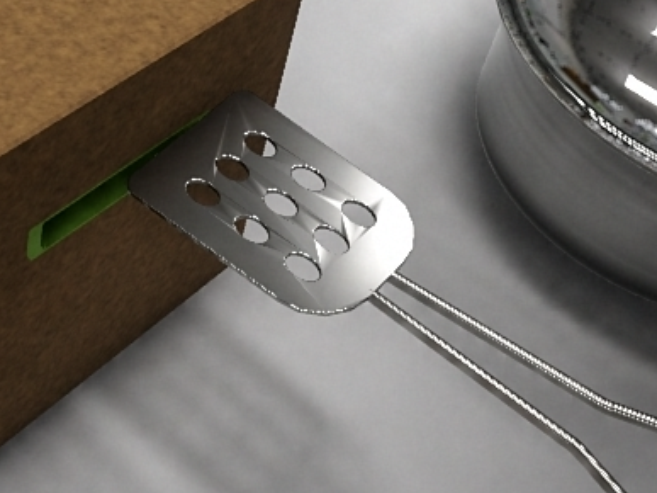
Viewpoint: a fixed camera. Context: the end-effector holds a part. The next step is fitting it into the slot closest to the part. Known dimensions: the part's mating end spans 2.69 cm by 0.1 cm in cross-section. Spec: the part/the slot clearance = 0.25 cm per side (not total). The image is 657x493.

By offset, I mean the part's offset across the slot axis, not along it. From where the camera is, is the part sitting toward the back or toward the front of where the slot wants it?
back
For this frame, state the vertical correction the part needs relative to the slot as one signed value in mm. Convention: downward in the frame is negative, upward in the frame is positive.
-10.9 mm
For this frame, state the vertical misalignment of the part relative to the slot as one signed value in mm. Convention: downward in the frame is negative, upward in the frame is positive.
+10.9 mm
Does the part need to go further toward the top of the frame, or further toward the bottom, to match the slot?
Further toward the bottom
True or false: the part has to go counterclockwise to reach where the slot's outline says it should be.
False.
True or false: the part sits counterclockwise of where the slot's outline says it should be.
True.
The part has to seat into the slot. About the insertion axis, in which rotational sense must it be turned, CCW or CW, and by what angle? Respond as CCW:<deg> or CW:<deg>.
CW:7
